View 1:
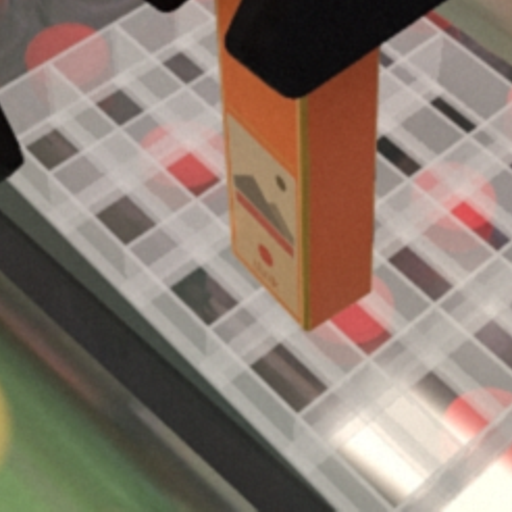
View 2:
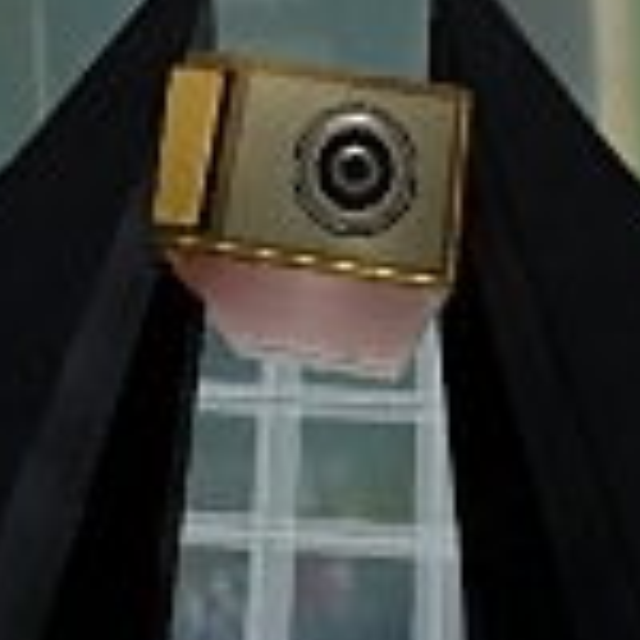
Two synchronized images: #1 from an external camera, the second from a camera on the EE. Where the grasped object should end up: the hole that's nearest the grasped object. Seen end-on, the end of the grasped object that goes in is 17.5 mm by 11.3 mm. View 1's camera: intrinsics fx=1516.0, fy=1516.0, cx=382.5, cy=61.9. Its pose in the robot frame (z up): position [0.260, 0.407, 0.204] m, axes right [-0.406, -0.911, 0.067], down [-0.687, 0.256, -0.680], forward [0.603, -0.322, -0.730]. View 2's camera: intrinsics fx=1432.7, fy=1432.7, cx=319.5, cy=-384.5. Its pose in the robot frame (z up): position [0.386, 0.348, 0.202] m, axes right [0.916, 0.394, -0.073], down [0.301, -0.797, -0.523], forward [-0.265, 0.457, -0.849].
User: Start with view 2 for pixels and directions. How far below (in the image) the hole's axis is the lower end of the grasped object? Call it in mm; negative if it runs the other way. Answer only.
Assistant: -0.2

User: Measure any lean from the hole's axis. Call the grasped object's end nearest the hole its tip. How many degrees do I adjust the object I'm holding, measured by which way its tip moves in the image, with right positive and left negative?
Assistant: 4°

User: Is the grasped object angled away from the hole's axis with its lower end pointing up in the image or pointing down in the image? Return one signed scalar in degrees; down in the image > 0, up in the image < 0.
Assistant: 0

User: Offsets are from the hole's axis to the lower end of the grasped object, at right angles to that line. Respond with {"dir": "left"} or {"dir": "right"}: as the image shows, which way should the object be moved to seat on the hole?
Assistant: {"dir": "right"}

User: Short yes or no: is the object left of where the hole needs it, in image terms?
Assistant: Yes

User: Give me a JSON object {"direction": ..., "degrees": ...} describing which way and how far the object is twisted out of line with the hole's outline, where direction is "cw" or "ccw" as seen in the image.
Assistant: {"direction": "cw", "degrees": 6}

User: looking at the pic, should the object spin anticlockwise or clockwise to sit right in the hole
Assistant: anticlockwise

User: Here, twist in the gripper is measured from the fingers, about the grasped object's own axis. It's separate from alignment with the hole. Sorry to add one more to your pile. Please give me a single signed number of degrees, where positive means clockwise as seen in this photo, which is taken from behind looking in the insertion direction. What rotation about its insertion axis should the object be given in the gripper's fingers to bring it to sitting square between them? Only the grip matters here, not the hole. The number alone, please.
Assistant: -8

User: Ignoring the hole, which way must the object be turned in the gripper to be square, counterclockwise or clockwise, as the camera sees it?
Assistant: It must be turned counterclockwise in the gripper.
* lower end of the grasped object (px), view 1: (301, 272)
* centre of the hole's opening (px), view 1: (288, 343)
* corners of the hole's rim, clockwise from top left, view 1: (213, 330), (278, 280), (364, 356), (298, 411)
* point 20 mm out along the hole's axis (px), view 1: (291, 263)
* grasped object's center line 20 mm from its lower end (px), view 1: (299, 174)
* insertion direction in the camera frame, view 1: [-0.07, 0.68, 0.73]
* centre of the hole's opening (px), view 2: (354, 331)
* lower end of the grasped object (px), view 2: (324, 309)
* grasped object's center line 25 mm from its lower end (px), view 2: (322, 281)
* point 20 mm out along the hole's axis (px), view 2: (344, 312)
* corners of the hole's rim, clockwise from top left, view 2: (280, 269), (431, 273), (432, 395), (275, 391)
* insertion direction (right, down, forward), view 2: [0.07, 0.52, 0.85]
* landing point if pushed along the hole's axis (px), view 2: (336, 328)
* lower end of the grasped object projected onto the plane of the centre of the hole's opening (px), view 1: (297, 353)

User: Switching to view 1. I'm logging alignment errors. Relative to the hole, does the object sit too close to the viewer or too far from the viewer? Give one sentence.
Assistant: It sits too close to the viewer.
